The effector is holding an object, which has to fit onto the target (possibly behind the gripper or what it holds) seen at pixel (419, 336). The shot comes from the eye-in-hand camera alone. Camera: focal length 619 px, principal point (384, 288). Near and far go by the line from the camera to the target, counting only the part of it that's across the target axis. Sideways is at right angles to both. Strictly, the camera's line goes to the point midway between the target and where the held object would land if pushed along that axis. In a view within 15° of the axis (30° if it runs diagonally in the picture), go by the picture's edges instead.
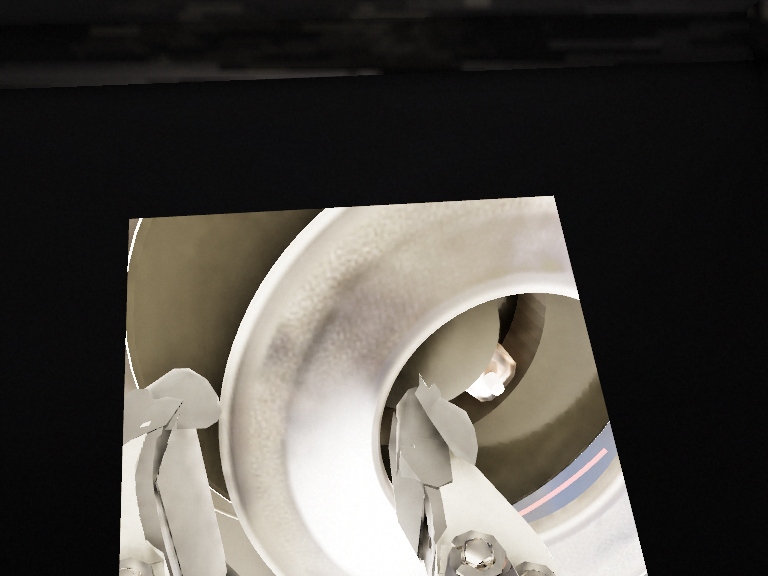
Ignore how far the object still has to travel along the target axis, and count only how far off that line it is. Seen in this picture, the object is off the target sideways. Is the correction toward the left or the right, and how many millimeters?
Toward the left, 8.5 mm

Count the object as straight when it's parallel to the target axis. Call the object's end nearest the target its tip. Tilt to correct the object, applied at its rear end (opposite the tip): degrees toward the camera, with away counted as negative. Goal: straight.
-2°

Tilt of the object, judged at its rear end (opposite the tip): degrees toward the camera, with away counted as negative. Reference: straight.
2°

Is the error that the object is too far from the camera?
Yes

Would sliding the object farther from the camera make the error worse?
Yes

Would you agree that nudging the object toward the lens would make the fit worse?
No

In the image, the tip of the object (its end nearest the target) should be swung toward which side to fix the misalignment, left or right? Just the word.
right
